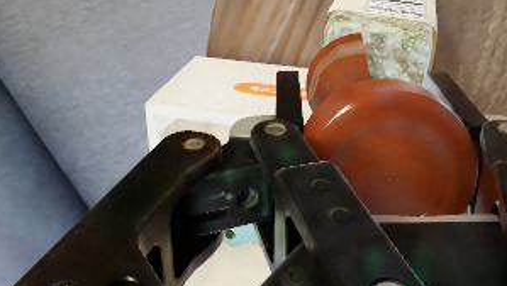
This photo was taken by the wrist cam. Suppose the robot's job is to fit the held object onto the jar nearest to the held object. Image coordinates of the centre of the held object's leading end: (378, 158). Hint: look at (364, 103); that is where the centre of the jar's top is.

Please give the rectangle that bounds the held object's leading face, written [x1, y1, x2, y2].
[295, 77, 462, 232]
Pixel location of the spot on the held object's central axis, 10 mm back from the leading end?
(386, 175)
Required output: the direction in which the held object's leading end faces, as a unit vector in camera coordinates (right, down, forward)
[-0.04, -0.24, 0.97]
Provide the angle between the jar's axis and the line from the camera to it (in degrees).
27.6
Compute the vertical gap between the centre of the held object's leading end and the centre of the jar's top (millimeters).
36
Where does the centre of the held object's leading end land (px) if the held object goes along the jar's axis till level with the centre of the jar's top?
(387, 97)
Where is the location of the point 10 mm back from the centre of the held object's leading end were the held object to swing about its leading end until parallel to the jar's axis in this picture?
(375, 180)
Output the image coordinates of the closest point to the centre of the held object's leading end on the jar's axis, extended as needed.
(349, 163)
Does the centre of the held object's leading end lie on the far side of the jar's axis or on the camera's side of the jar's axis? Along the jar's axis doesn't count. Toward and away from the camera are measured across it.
camera's side
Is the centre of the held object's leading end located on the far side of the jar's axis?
no
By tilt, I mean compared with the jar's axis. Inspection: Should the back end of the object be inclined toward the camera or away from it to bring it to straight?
The back end should be inclined 10.7° away from the camera.
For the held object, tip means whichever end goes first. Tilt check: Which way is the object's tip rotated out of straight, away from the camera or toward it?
The tip is rotated 10.7° away from the camera.
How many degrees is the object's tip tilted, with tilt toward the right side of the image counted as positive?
-14.2°
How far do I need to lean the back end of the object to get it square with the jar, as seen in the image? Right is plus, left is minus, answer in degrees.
-14.2°
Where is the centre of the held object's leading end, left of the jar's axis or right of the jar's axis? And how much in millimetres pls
7 mm right
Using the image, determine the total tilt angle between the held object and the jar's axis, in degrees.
17.7
